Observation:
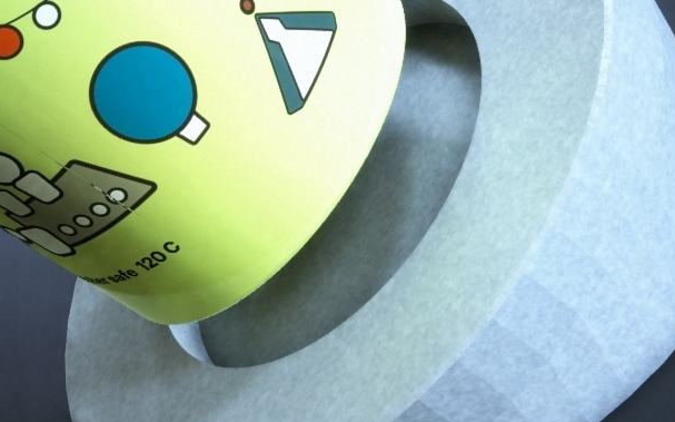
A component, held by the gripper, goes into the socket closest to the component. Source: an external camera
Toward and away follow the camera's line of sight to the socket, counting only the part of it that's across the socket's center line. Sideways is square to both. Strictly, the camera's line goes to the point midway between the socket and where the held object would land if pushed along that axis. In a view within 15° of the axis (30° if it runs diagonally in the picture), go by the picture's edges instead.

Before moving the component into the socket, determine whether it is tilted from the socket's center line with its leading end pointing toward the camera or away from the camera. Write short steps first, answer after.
Leading end at (263, 147)
50 mm back along its center line: (69, 9)
If it were straight, that would be at (80, 9)
The difference has a component of 9.8 px away from the camera
At about 2.2 px/mm, that's 9.8 / 2.2 = 4.5 mm
Its rear end leans asin(4.5 / 50) = 5° that way, so its leading end points toward the camera
Answer: Toward
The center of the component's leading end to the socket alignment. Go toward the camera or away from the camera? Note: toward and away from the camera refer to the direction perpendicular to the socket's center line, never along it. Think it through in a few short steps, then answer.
Leading end at (263, 147), socket at (313, 175)
Gap along the axis ≈ 9.9 mm
Pushed straight in, it lands at (296, 172)
Its miss has a component of 14.9 px away from the camera
Scale that way ≈ 2.59 px/mm
Offset = 14.9 / 2.59 = 5.8 mm
Answer: Toward
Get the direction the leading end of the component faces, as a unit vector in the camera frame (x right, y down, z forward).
[0.73, 0.50, 0.47]
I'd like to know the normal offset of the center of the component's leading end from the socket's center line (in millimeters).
6.0 mm
